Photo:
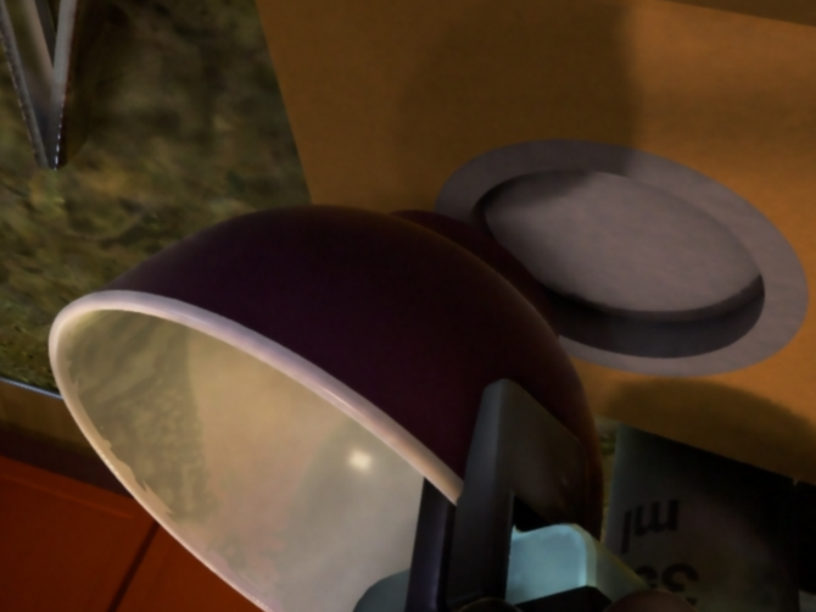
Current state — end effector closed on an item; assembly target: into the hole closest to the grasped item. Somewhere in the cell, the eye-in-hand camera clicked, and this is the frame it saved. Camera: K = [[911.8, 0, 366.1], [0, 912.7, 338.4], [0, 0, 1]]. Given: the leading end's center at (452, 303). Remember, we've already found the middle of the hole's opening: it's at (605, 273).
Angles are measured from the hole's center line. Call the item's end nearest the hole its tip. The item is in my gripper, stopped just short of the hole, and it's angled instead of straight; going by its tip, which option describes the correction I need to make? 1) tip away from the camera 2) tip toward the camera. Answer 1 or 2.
2
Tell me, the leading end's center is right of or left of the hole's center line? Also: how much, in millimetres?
Left, 29.5 mm
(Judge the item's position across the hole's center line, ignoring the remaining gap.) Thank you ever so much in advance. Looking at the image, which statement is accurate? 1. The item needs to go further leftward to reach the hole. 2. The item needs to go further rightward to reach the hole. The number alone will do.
2
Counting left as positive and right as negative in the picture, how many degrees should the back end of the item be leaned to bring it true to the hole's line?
-9°
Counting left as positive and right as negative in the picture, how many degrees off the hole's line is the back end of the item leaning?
9°
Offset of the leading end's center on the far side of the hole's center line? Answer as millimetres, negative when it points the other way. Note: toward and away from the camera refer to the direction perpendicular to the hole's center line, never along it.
-4.3
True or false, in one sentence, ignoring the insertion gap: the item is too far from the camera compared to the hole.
False, it is not too far from the camera.
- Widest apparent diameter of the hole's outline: 308 px
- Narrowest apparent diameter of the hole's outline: 172 px
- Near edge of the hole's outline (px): (653, 185)
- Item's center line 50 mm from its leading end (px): (328, 471)
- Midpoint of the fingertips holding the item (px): (512, 425)
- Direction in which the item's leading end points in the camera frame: [0.53, -0.67, 0.51]
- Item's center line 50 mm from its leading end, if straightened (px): (362, 503)
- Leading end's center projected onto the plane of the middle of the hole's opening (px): (490, 218)
